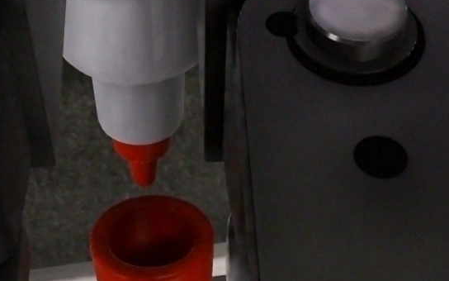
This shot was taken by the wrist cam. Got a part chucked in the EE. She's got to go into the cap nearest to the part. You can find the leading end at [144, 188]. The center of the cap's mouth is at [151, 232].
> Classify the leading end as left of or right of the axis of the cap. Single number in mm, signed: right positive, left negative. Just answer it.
0

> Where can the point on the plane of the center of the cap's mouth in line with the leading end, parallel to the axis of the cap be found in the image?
[147, 218]

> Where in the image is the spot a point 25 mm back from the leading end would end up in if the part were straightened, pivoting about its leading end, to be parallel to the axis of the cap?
[132, 14]

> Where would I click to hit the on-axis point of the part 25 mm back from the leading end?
[135, 30]

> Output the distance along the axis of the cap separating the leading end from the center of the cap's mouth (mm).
5 mm

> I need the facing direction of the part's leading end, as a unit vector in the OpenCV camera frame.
[0.04, 0.72, 0.70]

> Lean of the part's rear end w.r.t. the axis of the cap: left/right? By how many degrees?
Right, 1 degree

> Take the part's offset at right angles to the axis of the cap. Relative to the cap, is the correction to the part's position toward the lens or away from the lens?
Toward the lens

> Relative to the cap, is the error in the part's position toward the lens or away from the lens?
Away from the lens

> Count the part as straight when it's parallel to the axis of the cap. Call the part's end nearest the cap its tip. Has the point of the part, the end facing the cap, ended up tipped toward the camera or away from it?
Away from it

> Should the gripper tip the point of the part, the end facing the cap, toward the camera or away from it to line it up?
Toward the camera

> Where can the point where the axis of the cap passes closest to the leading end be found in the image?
[149, 201]
